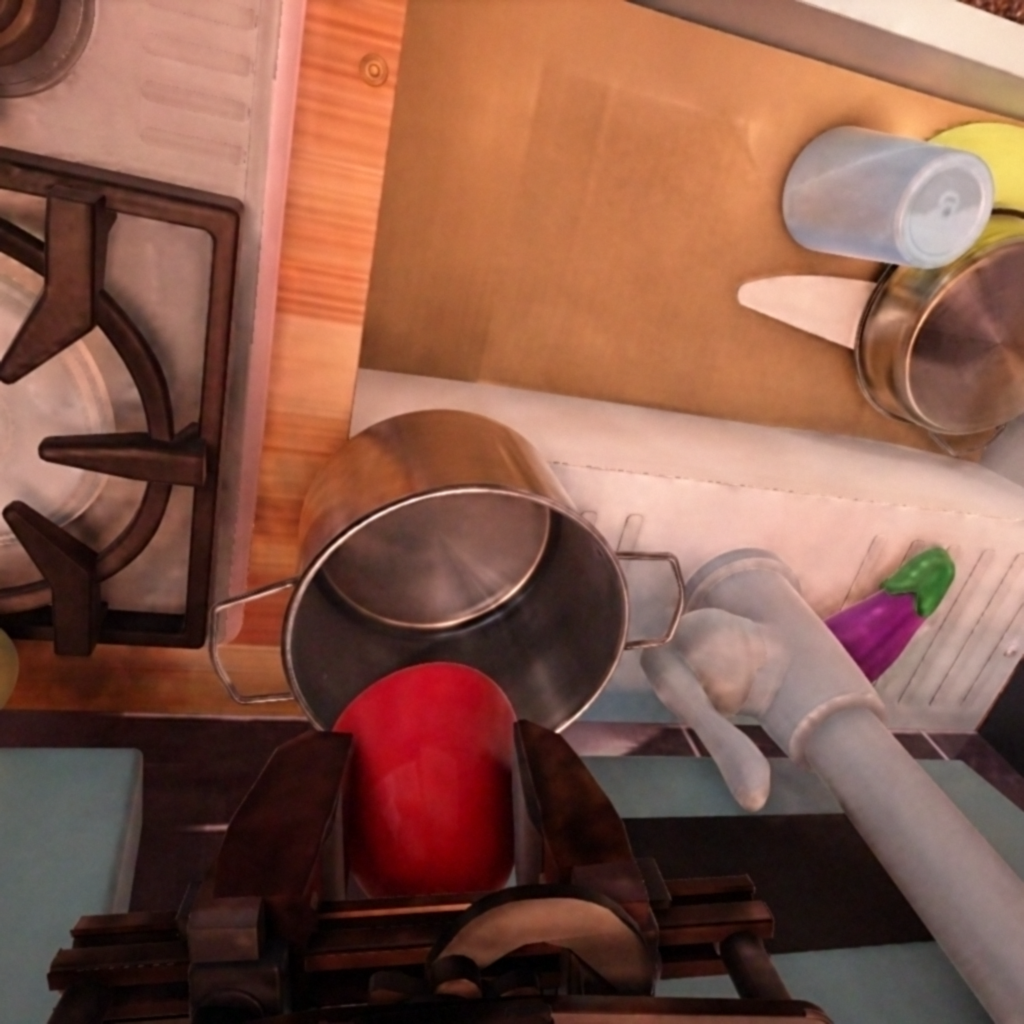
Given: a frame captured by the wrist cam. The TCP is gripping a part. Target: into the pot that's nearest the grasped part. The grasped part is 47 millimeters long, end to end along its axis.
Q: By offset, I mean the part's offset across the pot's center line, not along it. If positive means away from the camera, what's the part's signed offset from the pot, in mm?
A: -7 mm

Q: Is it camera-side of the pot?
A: Yes.

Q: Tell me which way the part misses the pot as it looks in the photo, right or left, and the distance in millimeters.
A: Left, 14 millimeters
